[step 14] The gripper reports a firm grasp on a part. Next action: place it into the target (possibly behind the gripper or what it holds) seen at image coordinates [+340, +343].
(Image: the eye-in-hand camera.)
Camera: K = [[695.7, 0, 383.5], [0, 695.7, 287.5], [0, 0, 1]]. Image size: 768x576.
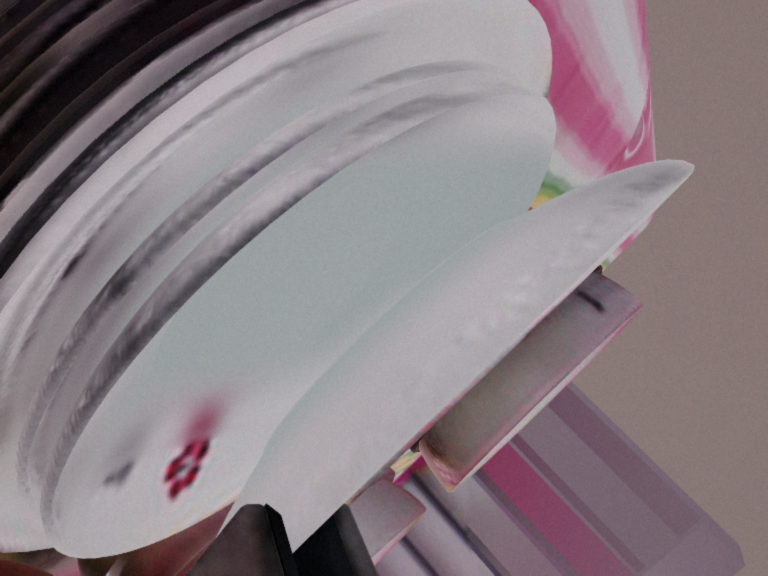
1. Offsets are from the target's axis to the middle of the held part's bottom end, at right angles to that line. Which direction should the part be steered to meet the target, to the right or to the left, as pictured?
It should be steered to the left.
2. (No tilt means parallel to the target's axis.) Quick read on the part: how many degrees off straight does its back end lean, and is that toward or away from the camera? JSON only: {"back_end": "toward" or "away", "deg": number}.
{"back_end": "away", "deg": 5.8}
